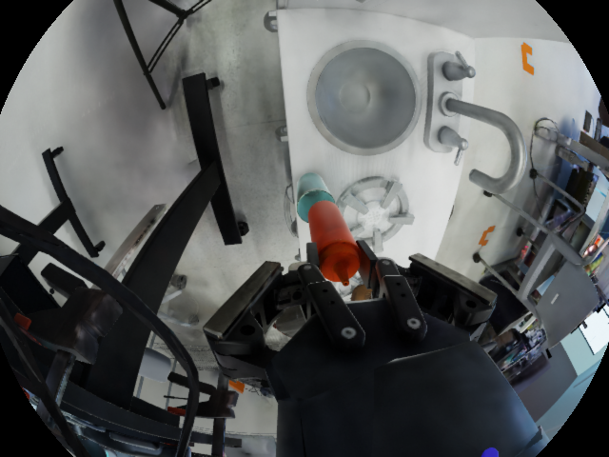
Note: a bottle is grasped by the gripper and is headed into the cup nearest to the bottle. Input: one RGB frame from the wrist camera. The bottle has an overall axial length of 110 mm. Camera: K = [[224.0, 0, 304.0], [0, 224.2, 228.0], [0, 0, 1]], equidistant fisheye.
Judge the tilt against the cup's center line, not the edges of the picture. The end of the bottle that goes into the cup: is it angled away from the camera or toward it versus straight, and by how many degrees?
Away from the camera, 9°
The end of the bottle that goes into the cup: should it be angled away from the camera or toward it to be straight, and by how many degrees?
Toward the camera, 9°
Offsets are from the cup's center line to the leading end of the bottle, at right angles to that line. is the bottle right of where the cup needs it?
yes
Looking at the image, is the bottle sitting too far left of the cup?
No
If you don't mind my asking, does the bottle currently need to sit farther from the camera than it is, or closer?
farther
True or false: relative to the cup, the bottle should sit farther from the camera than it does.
True
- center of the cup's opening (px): (316, 207)
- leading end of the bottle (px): (323, 215)
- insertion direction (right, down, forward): [-0.09, -0.58, 0.81]
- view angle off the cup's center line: 31 degrees
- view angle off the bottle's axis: 25 degrees
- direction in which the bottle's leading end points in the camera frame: [-0.05, -0.45, 0.89]
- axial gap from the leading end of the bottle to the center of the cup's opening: 34.0 mm
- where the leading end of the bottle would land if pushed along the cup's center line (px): (319, 200)
